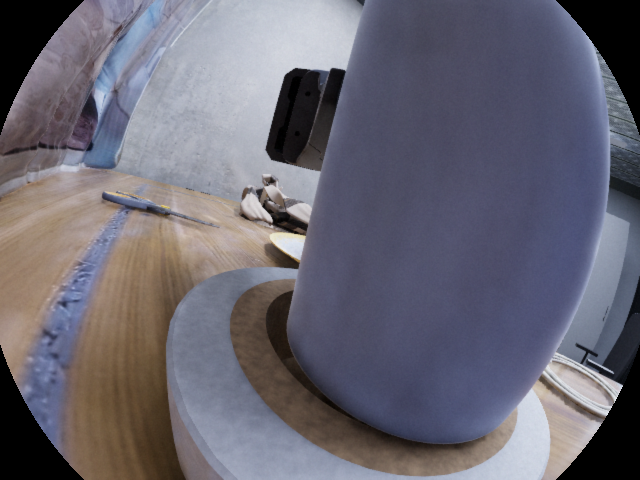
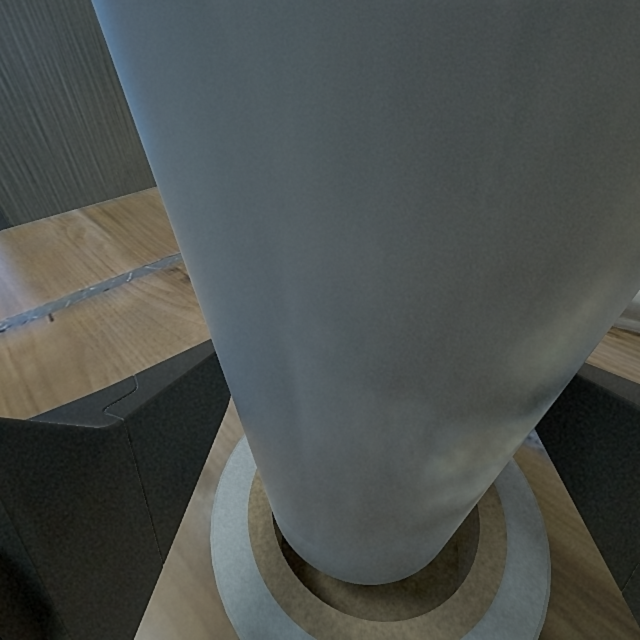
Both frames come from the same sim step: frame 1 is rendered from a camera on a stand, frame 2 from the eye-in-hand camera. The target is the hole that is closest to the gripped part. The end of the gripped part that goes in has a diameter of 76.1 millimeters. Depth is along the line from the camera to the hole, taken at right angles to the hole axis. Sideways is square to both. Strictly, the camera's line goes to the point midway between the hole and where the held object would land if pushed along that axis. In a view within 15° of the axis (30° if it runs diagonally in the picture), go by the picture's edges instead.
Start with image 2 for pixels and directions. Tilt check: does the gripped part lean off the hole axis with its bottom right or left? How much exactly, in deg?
1° left

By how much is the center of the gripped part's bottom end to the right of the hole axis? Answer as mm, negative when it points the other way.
-5.2

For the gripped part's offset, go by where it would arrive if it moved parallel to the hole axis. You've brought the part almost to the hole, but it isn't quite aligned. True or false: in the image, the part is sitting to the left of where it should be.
True

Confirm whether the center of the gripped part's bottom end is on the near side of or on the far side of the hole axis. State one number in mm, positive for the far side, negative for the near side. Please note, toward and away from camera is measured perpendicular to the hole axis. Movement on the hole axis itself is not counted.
+5.2

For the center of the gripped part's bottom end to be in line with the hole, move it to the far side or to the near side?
near side
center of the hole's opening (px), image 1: (389, 340)
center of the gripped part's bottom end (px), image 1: (406, 350)
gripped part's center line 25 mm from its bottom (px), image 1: (440, 271)
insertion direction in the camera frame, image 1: [-0.31, 0.94, 0.12]
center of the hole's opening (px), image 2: (372, 495)
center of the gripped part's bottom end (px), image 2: (360, 478)
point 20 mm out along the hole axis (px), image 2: (376, 467)
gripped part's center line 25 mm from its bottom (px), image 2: (365, 442)
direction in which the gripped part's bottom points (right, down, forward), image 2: [0.01, 0.78, 0.63]
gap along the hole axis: 1.0 mm
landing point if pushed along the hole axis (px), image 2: (360, 480)
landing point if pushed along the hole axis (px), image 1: (404, 352)
